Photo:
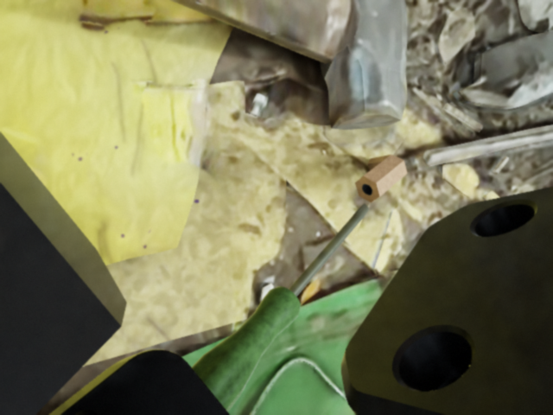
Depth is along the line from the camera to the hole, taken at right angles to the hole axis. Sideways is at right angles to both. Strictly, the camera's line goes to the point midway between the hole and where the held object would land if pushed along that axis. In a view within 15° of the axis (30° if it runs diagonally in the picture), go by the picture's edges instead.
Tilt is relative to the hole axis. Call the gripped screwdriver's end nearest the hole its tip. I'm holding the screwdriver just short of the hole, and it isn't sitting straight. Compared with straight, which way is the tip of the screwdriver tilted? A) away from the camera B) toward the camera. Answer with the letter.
A

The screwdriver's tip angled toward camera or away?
away

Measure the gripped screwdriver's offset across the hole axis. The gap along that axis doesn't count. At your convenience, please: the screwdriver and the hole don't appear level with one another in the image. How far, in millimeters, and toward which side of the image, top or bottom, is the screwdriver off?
Toward the bottom, 6.9 mm

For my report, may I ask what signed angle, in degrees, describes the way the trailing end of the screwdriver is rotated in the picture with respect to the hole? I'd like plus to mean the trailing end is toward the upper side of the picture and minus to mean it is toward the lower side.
-6°

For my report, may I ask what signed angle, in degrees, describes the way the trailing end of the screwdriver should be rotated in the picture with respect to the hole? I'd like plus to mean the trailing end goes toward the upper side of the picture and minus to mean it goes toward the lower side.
+6°
